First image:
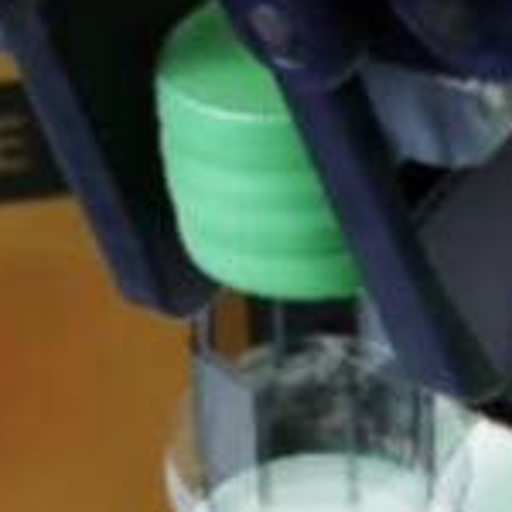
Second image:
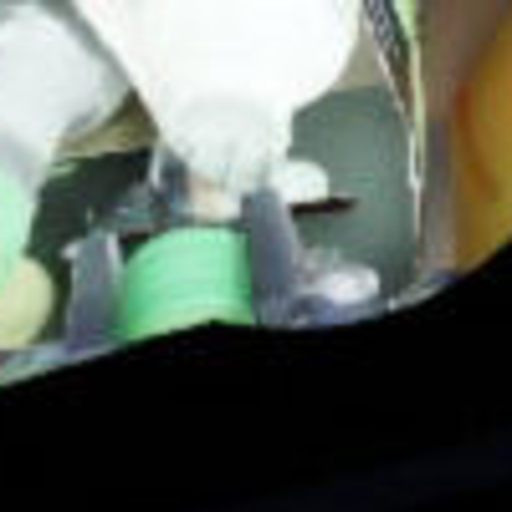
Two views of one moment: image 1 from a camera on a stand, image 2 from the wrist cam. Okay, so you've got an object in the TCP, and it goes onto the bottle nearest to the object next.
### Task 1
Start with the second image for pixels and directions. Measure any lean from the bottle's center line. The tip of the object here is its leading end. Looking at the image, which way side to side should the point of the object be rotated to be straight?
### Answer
Right

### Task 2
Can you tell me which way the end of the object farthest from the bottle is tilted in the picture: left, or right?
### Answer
Right

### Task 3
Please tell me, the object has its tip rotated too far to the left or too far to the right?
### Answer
Too far to the left.

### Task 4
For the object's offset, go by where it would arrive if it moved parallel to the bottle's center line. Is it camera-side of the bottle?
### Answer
No.
